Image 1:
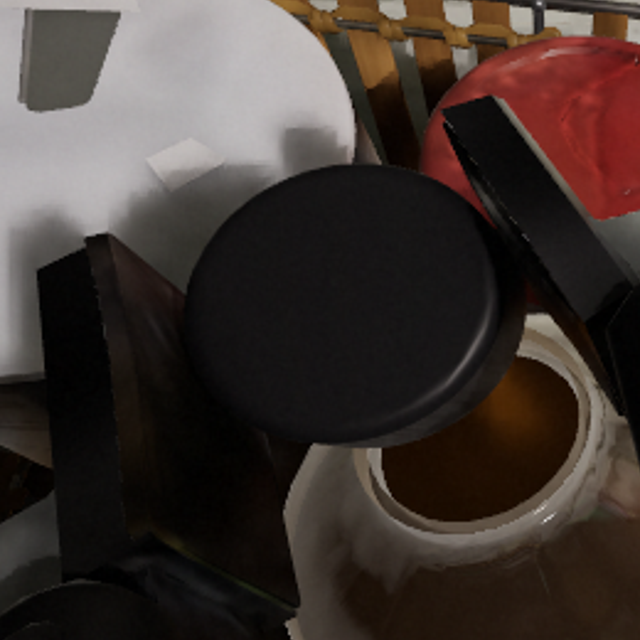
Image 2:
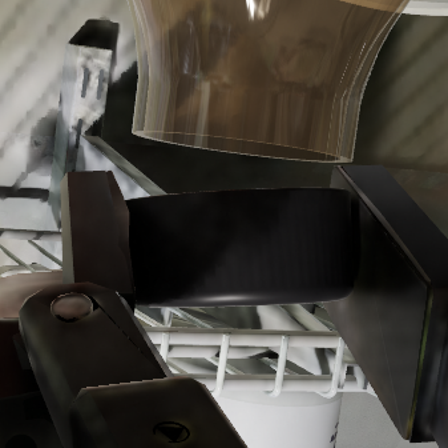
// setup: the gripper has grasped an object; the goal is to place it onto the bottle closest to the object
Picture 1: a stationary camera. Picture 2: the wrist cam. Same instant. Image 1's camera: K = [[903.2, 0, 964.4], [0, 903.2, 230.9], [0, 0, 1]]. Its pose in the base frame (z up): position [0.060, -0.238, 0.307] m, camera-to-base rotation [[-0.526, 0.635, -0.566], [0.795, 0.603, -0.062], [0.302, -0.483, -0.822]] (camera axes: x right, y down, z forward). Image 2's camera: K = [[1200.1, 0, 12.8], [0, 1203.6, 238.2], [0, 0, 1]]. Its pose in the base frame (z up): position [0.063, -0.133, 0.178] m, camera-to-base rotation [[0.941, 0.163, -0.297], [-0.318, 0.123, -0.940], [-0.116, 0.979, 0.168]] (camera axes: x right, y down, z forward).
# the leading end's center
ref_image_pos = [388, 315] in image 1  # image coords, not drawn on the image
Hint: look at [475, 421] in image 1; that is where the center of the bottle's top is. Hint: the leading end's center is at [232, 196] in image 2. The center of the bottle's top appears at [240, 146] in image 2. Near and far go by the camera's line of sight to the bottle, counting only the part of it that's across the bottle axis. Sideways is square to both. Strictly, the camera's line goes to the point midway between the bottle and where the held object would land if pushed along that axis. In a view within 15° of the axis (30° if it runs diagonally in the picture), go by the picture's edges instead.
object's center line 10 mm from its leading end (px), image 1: [361, 299]
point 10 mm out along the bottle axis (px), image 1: [463, 393]
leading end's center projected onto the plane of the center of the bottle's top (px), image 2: [241, 138]
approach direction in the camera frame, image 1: [-0.30, 0.48, 0.82]
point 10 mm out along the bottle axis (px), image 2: [228, 228]
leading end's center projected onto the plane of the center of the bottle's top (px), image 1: [402, 340]
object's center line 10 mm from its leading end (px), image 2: [236, 272]
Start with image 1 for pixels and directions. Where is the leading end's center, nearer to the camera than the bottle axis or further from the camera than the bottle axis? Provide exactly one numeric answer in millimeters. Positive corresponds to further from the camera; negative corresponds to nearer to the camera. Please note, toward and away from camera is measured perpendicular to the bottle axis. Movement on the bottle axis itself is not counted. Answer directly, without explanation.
13.7
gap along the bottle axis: 7.6 mm
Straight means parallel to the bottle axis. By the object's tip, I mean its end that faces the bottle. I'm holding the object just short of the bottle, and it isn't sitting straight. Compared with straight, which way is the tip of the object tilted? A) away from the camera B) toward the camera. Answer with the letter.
A
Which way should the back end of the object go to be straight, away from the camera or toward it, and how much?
Away from the camera, 12 degrees.
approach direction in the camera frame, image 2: [0.12, -0.98, -0.17]
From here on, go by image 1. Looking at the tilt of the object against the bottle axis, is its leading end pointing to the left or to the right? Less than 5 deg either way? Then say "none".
right
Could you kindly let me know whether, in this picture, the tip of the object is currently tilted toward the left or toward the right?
The tip is tilted toward the right.
